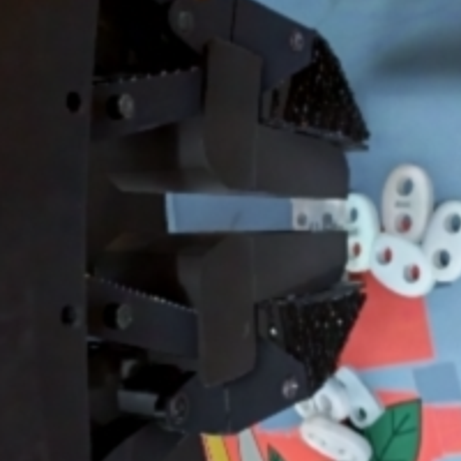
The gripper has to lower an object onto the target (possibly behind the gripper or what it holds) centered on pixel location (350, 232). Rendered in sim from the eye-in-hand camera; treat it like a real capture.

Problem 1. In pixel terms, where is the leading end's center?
(321, 215)
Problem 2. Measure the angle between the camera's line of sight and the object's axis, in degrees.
42
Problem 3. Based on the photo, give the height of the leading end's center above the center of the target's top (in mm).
2.7
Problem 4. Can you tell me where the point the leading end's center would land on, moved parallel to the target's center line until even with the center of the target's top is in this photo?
(326, 216)
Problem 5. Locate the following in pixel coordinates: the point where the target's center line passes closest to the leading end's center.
(345, 232)
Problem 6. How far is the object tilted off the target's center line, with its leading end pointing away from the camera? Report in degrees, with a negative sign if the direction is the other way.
-8
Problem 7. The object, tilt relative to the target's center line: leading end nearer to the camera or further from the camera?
nearer
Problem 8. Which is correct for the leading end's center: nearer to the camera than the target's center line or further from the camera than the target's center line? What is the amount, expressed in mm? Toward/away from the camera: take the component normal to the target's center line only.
8.7 mm further
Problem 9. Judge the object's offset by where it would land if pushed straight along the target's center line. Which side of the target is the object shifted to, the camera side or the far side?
The far side, 8.7 mm.
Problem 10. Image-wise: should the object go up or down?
Down
